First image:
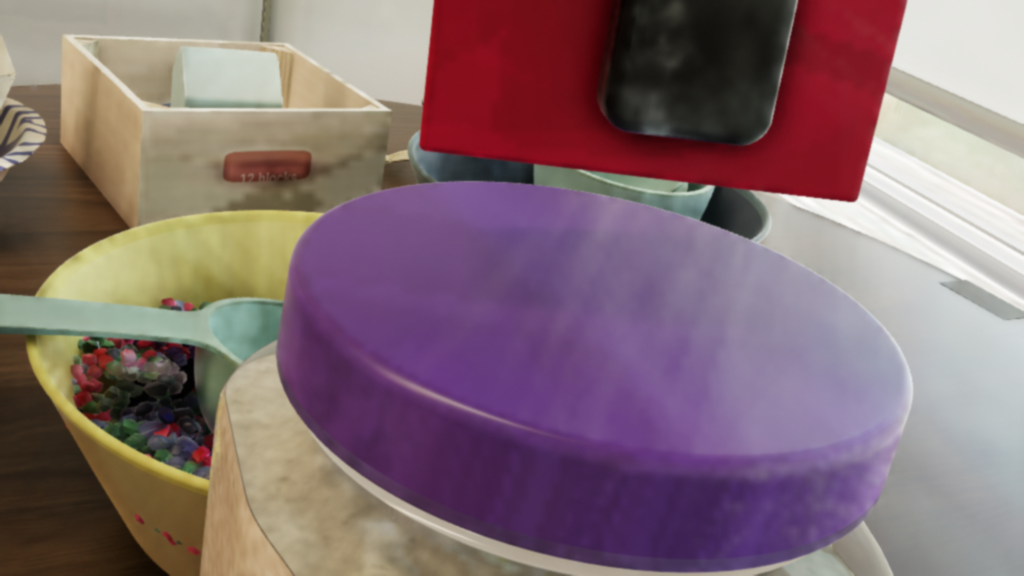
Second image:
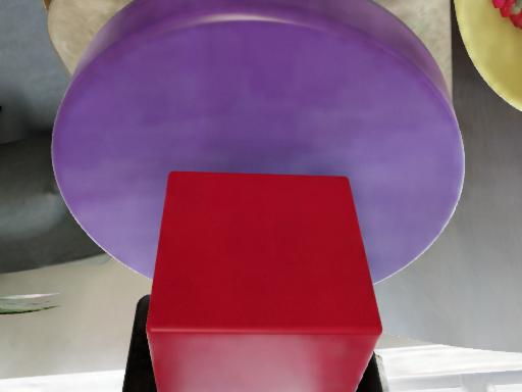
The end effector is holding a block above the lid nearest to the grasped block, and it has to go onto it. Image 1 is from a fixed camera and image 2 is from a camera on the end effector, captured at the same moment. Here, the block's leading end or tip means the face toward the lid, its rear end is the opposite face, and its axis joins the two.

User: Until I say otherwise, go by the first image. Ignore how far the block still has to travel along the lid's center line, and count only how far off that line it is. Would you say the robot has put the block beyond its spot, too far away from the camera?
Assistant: No
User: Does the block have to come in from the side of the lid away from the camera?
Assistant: No
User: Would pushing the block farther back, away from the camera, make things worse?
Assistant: No
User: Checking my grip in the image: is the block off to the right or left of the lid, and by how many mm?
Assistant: Left, 1.5 mm
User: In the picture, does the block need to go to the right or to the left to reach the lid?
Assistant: It needs to go to the right.
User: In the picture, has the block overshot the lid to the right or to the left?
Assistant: It has overshot to the left.
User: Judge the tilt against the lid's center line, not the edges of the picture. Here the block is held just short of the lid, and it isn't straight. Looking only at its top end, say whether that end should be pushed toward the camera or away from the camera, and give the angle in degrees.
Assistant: Toward the camera, 3°
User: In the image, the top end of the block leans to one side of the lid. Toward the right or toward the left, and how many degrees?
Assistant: Toward the left, 4°
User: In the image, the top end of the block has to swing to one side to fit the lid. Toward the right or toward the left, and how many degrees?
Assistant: Toward the right, 4°
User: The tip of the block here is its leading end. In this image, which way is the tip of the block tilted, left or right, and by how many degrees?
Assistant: Right, 4 degrees
